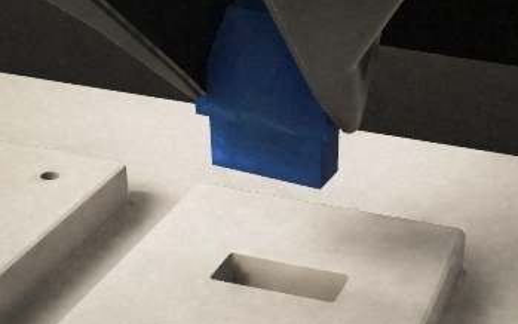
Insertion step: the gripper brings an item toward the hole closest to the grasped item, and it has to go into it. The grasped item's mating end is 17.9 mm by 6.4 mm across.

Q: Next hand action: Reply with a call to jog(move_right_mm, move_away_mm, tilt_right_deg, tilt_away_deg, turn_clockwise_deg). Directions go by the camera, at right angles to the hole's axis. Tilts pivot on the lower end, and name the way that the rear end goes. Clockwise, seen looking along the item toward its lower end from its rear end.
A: jog(0.6, -1.6, 0, 2, -5)
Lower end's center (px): (274, 167)
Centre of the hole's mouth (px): (280, 276)
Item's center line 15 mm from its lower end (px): (273, 74)
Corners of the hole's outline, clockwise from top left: (230, 251), (350, 274), (334, 302), (209, 277)
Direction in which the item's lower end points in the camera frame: [-0.05, 0.83, 0.56]
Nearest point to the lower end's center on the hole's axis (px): (279, 172)
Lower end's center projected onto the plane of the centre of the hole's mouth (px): (276, 270)
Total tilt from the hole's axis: 2°
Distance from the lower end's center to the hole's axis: 1.7 mm
